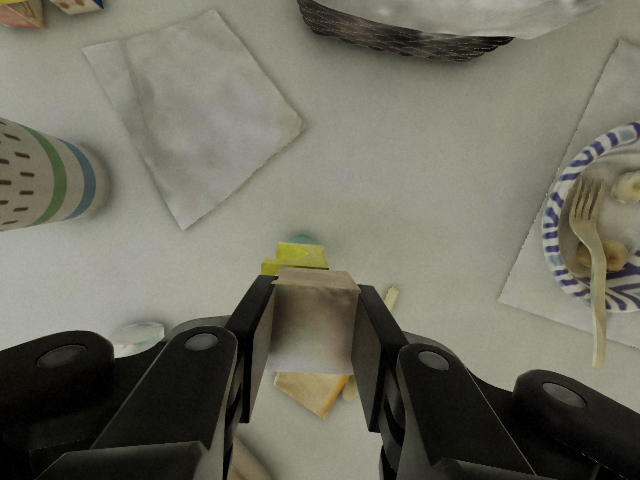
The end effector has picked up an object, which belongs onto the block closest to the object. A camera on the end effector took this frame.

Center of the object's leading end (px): (311, 301)
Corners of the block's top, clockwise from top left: (261, 262), (329, 267), (323, 331), (257, 327)
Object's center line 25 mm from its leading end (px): (312, 326)
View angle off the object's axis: 18°
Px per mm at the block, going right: 2.3
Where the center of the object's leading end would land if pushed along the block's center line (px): (311, 298)
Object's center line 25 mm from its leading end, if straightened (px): (311, 331)
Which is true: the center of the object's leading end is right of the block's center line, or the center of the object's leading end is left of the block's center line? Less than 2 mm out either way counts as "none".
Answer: Right
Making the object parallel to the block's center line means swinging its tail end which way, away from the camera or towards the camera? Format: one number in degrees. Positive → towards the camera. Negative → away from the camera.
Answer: -4
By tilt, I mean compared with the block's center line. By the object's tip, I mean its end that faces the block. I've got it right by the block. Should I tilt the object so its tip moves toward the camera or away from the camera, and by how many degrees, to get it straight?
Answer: Tip toward the camera, 4°
